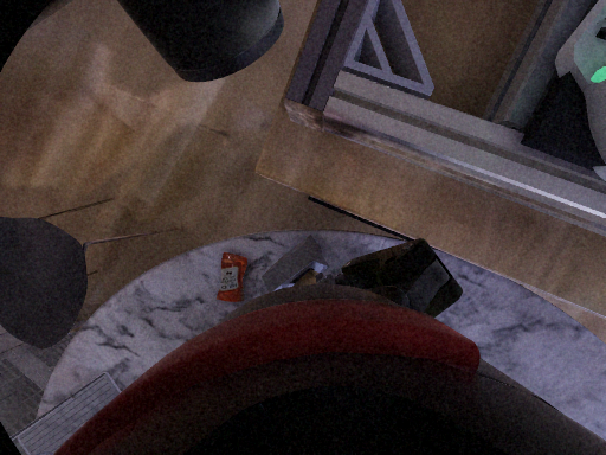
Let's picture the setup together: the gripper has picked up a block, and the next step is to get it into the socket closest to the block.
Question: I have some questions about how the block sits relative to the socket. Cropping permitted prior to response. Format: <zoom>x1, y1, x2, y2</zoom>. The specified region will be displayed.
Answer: <zoom>250, 210, 370, 330</zoom>
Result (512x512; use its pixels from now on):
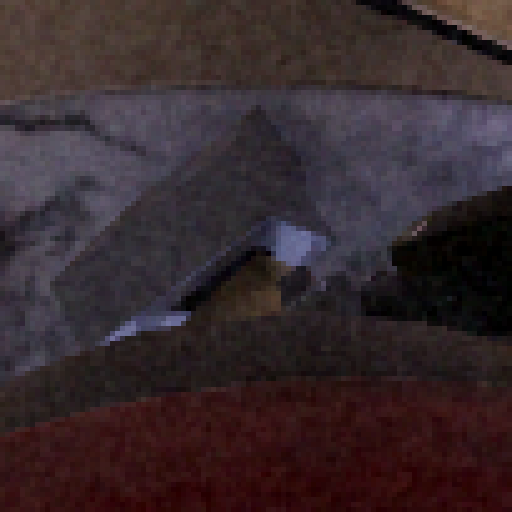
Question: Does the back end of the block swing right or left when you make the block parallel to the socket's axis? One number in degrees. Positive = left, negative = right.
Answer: -1
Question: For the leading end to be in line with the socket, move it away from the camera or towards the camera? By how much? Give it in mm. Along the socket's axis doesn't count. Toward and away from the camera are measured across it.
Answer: Hard to tell from this view: somewhere between 11.0 mm towards and 8.0 mm away. I'd look again from closer, or from another side.
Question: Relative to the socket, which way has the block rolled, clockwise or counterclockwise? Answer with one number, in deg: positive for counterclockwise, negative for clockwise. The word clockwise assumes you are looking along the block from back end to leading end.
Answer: 5
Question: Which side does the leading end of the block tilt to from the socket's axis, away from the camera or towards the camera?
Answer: Away
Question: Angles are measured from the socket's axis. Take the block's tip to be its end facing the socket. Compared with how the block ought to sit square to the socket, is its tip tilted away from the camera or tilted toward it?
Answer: Away from the camera
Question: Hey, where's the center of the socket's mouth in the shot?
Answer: [220, 281]
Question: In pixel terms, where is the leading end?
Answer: [237, 295]
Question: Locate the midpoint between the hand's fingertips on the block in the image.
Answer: [260, 351]
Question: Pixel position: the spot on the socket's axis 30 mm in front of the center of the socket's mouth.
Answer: [291, 403]
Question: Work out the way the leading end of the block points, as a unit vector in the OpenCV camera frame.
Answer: [-0.43, -0.59, 0.68]
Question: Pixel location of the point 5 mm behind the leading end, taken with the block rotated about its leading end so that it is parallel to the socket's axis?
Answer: [248, 314]
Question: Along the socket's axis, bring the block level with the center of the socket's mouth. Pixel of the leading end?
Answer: [226, 277]
